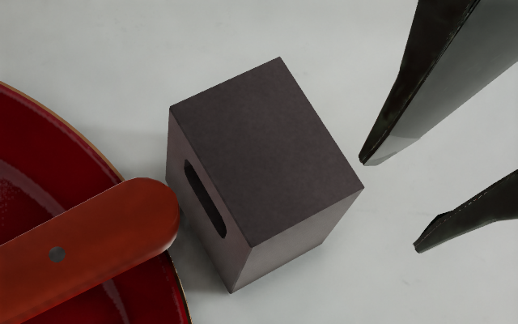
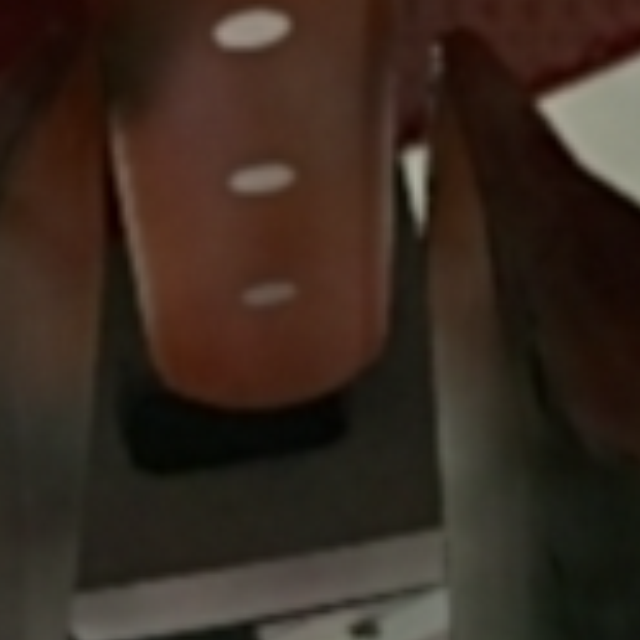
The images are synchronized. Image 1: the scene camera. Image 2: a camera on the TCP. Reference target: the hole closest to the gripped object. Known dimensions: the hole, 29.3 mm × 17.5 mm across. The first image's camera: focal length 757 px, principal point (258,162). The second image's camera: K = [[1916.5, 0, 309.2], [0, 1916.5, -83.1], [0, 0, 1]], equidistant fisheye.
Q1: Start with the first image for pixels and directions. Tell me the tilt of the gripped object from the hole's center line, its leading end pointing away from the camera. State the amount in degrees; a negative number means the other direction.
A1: 0
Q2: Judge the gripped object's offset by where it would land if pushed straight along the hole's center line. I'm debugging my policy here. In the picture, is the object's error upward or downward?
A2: Upward
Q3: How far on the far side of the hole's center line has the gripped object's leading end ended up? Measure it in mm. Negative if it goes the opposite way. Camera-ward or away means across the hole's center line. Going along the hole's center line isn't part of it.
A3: 4.1
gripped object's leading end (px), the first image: (174,200)
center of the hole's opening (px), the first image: (204,199)
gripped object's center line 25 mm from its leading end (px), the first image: (108,234)
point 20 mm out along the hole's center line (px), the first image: (152,225)
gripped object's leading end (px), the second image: (267,346)
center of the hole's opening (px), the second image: (232,395)
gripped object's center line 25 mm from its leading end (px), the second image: (262,279)
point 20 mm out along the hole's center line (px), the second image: (227,349)
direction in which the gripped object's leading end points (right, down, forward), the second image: [0.00, 0.49, 0.87]
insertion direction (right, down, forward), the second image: [-0.01, 0.49, 0.87]
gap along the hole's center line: 8.8 mm
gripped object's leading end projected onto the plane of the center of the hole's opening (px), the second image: (268,366)
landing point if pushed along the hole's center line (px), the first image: (197,189)
